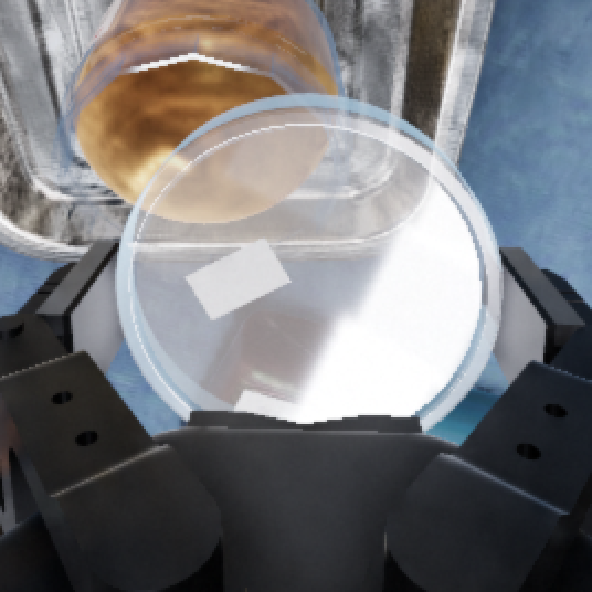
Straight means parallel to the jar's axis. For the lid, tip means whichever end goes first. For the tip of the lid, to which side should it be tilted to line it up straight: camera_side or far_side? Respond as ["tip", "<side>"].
["tip", "camera_side"]

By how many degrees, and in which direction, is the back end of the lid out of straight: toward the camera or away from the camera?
21°, toward the camera

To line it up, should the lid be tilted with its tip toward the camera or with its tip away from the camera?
Tilt it 21° with its tip toward the camera.

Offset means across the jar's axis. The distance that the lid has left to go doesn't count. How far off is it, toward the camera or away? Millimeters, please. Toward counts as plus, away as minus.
-3.3 mm

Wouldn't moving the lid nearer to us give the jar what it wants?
Yes

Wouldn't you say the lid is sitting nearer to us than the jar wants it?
No

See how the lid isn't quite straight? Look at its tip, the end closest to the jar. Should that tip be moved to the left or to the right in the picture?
Left

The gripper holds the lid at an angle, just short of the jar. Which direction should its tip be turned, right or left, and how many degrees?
Left, 5 degrees

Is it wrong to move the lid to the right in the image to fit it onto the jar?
Yes

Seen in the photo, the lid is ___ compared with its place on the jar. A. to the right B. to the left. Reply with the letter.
A

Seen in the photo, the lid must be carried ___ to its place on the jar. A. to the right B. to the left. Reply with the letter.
B
